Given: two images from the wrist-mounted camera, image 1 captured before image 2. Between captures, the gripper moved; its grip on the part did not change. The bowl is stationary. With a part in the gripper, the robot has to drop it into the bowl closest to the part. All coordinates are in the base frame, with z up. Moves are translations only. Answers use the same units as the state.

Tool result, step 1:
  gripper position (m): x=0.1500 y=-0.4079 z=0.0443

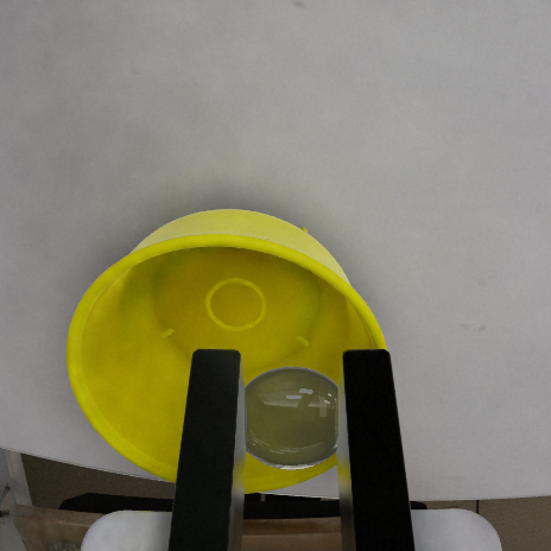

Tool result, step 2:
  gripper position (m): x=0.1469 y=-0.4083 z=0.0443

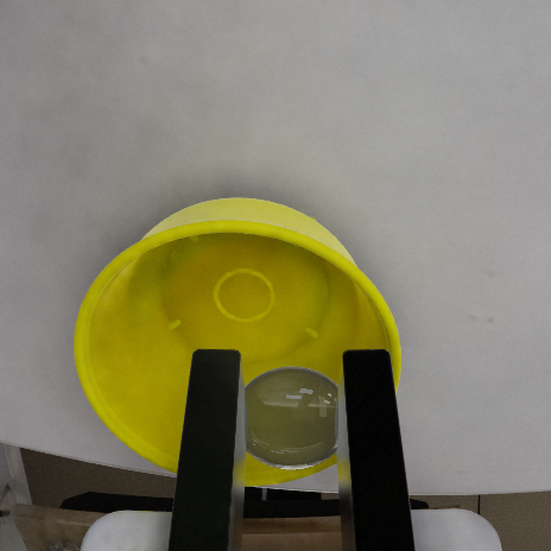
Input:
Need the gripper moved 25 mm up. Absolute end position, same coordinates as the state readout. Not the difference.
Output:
x=0.1469 y=-0.4083 z=0.0693

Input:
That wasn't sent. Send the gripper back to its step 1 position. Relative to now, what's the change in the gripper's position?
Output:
x=0.0031 y=0.0004 z=0.0000
